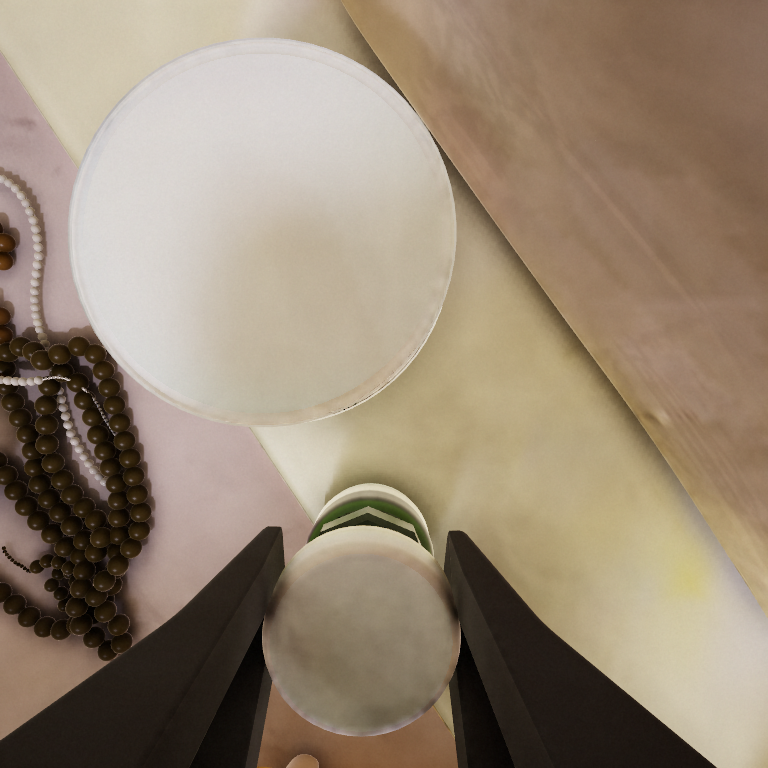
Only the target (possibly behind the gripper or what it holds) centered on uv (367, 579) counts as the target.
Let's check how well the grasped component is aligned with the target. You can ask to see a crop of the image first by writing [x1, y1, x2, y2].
[210, 428, 550, 768]
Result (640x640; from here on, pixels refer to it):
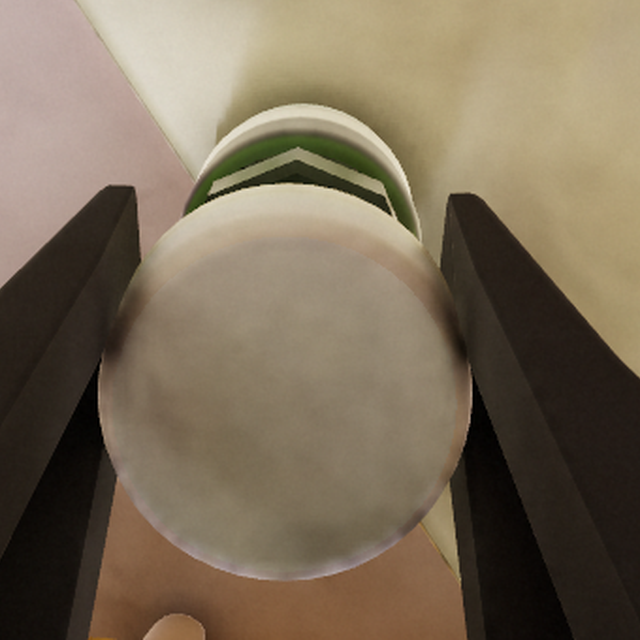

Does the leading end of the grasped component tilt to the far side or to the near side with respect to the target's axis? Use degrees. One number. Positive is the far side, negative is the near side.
-4

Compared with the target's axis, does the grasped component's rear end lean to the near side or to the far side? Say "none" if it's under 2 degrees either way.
far side

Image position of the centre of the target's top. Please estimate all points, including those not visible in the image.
(296, 284)

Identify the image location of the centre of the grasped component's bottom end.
(288, 354)

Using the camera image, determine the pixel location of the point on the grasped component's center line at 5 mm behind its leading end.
(286, 381)

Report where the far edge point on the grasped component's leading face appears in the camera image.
(273, 521)

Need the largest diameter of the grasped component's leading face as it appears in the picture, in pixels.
348 px

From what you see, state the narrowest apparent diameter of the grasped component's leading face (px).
337 px

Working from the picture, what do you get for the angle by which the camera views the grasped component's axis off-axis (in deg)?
26 degrees

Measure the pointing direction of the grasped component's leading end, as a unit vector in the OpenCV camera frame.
[-0.01, -0.07, 1.00]

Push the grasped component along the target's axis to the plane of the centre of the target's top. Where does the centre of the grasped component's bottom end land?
(294, 287)

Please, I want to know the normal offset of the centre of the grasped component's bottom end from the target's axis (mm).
0.4 mm
